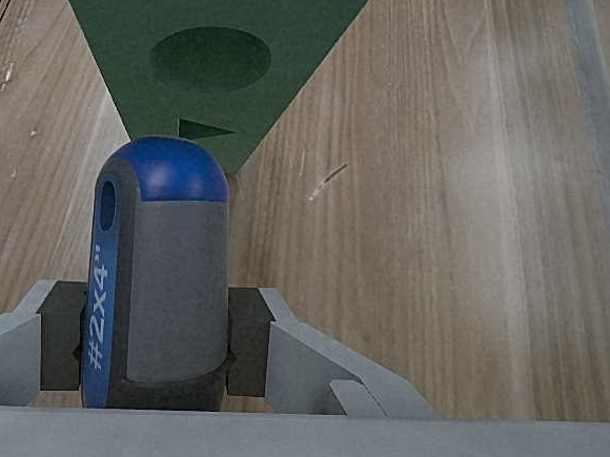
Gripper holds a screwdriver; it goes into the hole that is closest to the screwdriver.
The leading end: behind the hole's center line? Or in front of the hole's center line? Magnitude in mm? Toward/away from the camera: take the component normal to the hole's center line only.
in front, 0.5 mm
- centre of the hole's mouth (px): (208,66)
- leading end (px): (164,138)
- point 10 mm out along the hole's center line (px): (208,98)

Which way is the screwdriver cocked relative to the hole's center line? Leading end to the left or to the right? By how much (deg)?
0°
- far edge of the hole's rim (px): (204,94)
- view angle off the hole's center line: 59°
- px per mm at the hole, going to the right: 3.5
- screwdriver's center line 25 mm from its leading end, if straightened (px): (160,236)
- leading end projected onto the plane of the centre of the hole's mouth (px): (168,64)
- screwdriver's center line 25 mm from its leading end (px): (160,236)

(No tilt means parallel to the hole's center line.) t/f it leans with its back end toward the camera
false

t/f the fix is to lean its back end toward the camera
true
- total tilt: 7°
